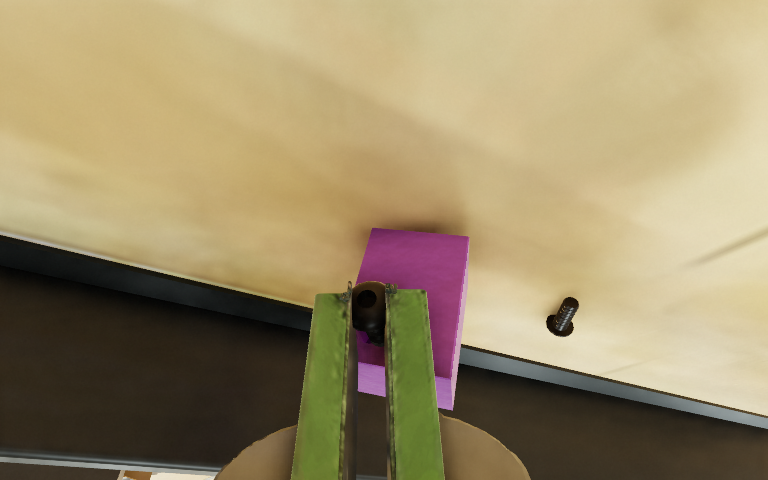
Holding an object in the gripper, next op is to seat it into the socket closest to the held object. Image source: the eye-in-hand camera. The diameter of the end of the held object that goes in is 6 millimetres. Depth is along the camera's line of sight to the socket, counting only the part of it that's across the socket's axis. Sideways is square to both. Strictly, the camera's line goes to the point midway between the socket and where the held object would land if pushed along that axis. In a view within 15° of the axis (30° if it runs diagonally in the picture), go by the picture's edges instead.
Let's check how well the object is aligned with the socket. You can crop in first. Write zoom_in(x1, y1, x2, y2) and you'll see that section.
zoom_in(330, 270, 450, 390)
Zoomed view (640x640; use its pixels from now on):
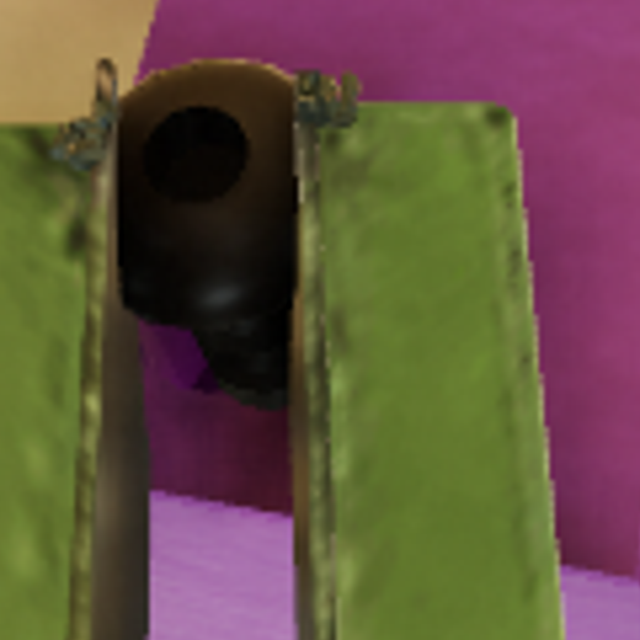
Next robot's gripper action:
Move the object 2 mm to the left and 6 mm further from the camera. Then guide it straight in.
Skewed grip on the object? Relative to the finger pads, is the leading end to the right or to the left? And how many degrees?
10° right
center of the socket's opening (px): (213, 319)
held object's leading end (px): (277, 352)
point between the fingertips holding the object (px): (212, 275)
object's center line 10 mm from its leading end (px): (239, 259)
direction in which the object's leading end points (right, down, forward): [0.15, 0.56, 0.81]
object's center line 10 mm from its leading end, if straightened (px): (238, 256)
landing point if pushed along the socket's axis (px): (298, 401)
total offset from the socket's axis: 6 mm
